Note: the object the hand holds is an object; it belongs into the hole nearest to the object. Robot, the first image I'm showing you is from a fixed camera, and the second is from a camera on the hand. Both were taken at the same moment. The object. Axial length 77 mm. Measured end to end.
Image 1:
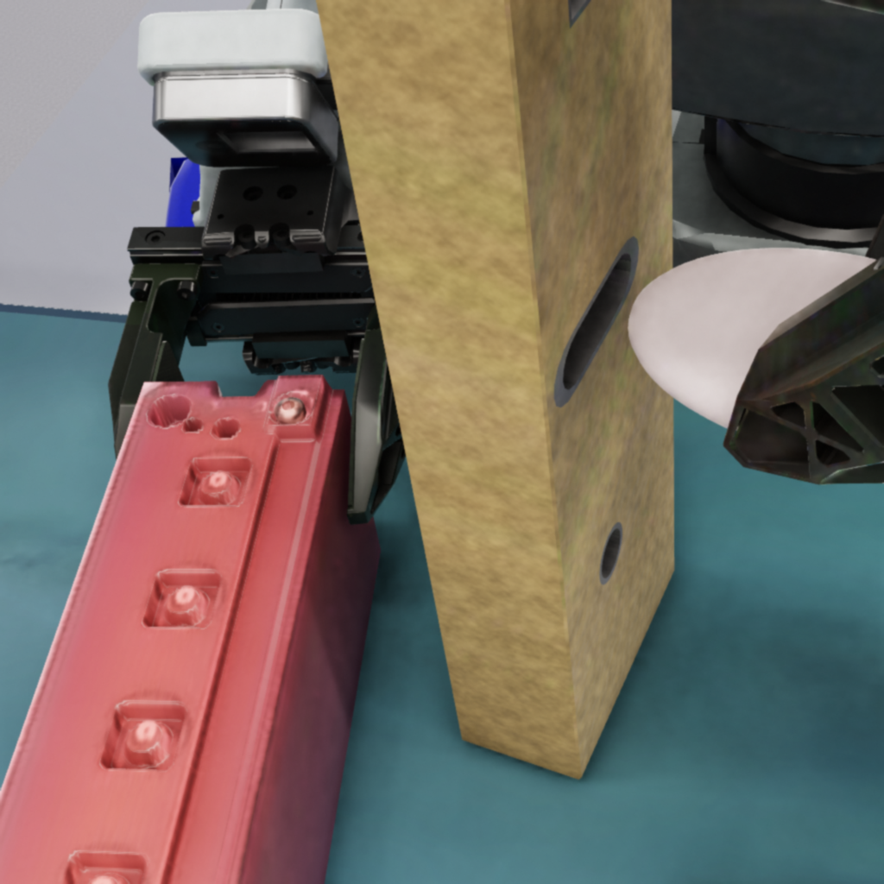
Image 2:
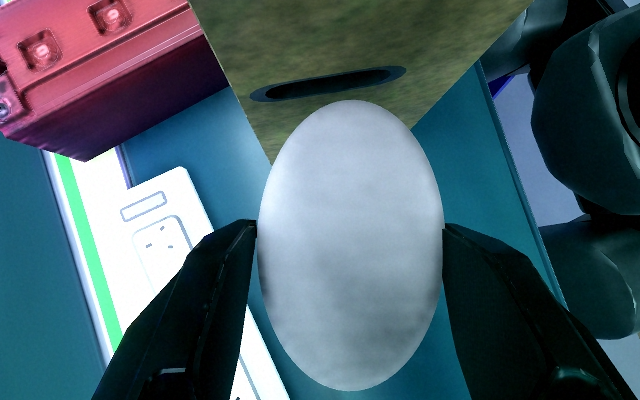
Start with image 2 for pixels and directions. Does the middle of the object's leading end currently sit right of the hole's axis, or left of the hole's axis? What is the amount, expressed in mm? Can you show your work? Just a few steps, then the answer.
Leading end at (353, 100), hole at (328, 84)
Gap along the axis ≈ 6.8 mm
Pushed straight in, it lands at (349, 77)
Its miss has a component of 22.4 px right
Scale that way ≈ 3.49 px/mm
Offset = 22.4 / 3.49 = 6.4 mm
So: right, 6.4 mm
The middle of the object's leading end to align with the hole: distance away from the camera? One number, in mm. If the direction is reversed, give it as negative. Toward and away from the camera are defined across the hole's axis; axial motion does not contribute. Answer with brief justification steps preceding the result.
Image 2: leading end at (353, 100), hole at (328, 84)
Image 1: leading end at (641, 295), hole at (598, 319)
Let g be the gap along the axis, d the offset away from image 2's camera, and s the offset to the right in image 2
s ≈ 6.4 mm
In image 2 it looks 5.5 mm out along the axis: 0.94 g + 0.35 d - 0.01 s = 5.5
In image 1 it looks -6.3 mm across the axis (down is positive): 0.63 d - 0.78 s = -6.3
Solving: g = 6.7 mm, d = -2.1 mm
So: +2.1
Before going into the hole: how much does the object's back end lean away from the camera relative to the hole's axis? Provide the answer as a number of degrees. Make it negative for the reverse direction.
-7
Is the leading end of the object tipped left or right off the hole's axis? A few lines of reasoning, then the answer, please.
Leading end at (353, 100)
50 mm back along its center line: (350, 280)
If it were straight, that would be at (386, 276)
The difference has a component of 36.3 px left
At about 3.77 px/mm, that's 36.3 / 3.77 = 9.6 mm
Its back end leans asin(9.6 / 50) = 11° that way, so its leading end points right
So: right
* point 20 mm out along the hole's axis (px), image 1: (696, 339)
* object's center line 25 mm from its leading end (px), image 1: (756, 328)
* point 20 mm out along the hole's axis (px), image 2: (340, 151)
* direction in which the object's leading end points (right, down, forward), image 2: [0.03, -0.98, 0.18]
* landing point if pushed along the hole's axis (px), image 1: (608, 288)
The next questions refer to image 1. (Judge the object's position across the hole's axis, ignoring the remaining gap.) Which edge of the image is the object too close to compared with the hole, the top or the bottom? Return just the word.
top
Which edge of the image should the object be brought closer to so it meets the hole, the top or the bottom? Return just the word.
bottom
